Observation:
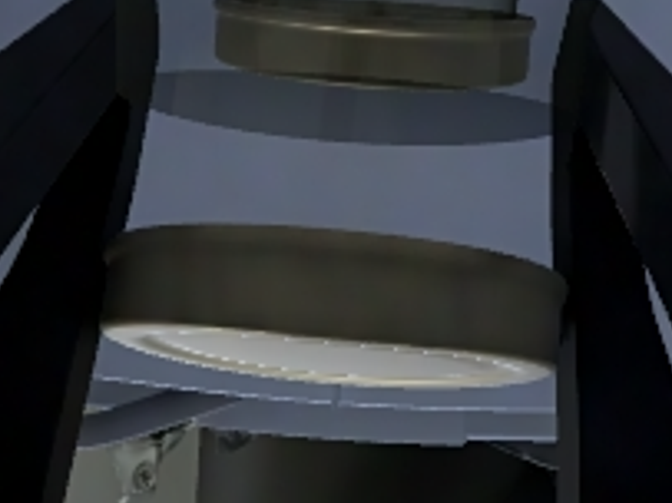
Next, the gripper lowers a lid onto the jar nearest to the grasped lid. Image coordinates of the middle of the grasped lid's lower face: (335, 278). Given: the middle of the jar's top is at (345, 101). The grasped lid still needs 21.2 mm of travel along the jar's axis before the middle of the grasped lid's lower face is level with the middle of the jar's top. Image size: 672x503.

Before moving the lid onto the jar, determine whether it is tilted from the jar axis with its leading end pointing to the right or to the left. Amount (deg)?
right, 1 deg
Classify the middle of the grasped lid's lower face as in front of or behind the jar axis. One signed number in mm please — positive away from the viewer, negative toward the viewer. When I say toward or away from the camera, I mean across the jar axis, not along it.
14.0
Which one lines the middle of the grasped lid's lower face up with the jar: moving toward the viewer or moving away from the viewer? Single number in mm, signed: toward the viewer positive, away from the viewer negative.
14.0
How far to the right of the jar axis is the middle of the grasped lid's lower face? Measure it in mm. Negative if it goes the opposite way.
0.3
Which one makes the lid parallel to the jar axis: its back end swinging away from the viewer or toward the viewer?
away
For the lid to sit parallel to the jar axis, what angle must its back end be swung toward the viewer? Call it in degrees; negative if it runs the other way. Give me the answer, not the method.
-28
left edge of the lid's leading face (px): (109, 251)
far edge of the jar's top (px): (348, 75)
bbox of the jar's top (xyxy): [113, 70, 577, 145]
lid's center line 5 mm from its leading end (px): (330, 324)
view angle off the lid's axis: 80 deg
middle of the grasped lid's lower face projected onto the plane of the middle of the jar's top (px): (351, 83)
